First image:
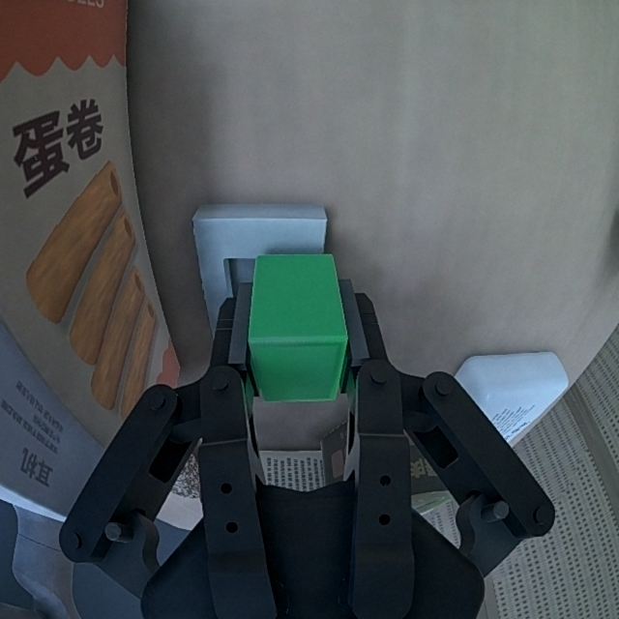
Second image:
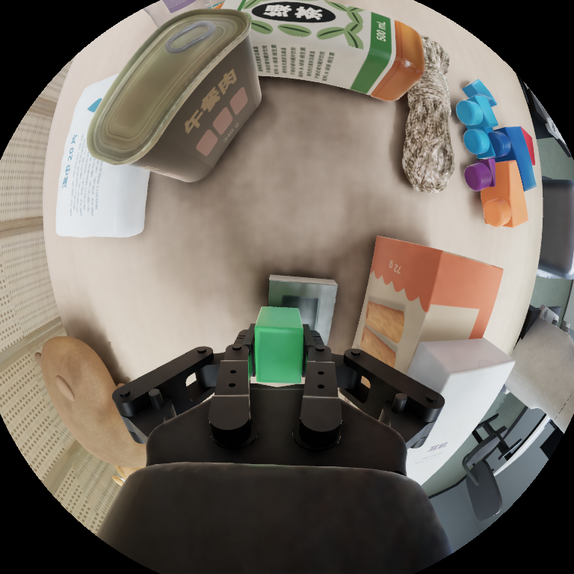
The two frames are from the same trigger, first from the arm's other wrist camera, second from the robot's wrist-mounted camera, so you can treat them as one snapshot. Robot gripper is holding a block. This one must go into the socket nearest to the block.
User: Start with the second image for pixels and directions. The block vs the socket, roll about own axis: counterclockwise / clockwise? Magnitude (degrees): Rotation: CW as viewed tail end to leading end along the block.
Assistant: 3° counterclockwise
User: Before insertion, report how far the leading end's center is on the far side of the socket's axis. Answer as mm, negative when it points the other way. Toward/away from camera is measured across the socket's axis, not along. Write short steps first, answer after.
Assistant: The second image: leading end at [279, 331], socket at [299, 321]
The first image: leading end at [294, 291], socket at [261, 298]
Let g be the gap along the axis, d the offset away from the second image's camera, and s the offset to the right in the second image
s ≈ -15.0 mm
In the second image it looks 5.6 mm out along the axis: 0.45 g + 0.89 d + 0.09 s = 5.6
In the first image it looks -3.8 mm out along the axis: 0.63 g - 0.75 d + 0.17 s = -3.8
Solving: g = 4.6 mm, d = 5.5 mm
Answer: 5.5
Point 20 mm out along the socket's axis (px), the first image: [258, 331]
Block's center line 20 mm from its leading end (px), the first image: [296, 329]
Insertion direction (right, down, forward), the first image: [-0.07, -0.66, 0.75]
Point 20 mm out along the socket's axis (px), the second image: [301, 334]
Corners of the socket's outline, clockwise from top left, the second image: [282, 294], [322, 297], [314, 344], [278, 342]
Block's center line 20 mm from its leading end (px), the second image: [279, 343]
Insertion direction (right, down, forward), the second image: [-0.01, -0.30, 0.95]
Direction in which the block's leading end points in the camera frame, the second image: [-0.02, -0.21, 0.98]
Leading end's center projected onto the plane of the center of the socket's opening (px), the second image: [280, 328]
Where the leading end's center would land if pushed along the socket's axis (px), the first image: [294, 284]
